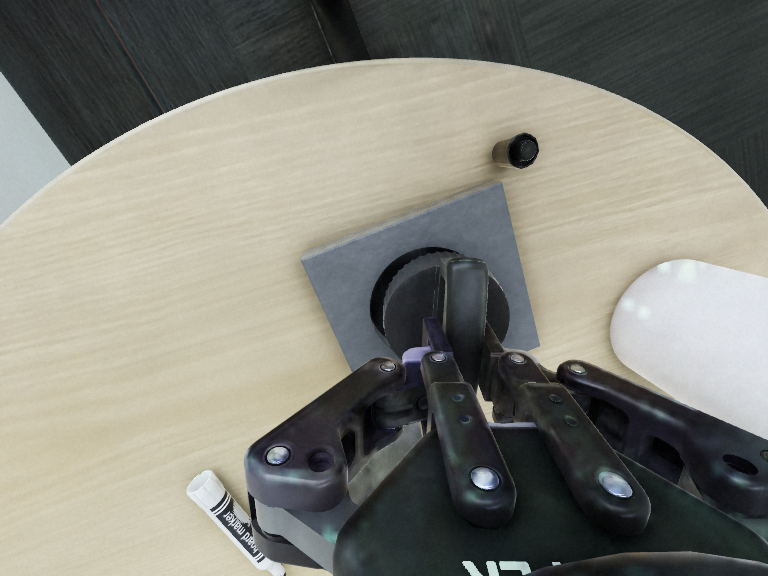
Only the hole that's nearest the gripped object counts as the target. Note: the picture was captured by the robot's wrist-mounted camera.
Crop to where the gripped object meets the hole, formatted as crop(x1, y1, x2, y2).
crop(340, 190, 570, 420)
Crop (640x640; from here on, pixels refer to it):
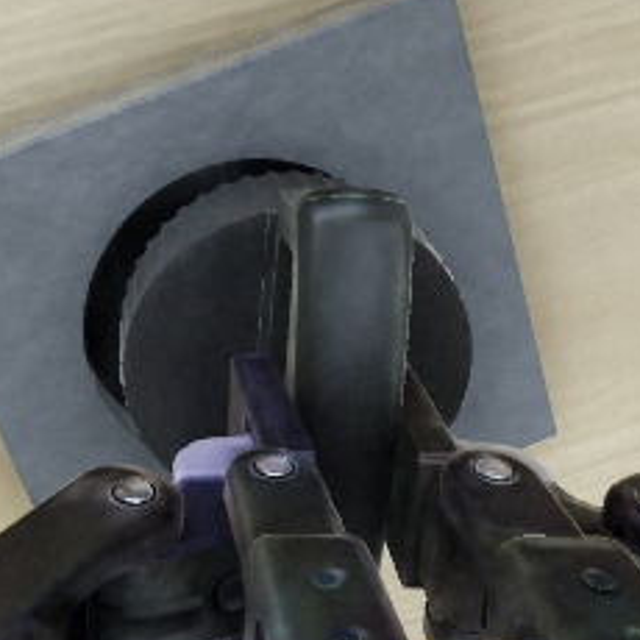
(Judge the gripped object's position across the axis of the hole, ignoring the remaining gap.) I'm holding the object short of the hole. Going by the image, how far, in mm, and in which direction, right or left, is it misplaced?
5.5 mm, right
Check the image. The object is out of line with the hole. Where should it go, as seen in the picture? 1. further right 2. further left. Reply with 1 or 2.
2
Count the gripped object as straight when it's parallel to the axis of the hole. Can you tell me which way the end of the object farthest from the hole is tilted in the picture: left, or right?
Left
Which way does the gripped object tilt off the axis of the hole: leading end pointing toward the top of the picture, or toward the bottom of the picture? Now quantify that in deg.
4.1° up
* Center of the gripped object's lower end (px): (281, 324)
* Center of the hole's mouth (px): (248, 322)
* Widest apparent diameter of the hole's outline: 332 px
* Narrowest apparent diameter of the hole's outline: 301 px
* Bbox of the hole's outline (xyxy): [84, 159, 406, 470]
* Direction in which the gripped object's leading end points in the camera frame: [0.01, -0.38, 0.93]
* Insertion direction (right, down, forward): [-0.13, -0.31, 0.94]
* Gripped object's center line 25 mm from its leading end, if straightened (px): (318, 371)
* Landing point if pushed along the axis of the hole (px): (272, 314)
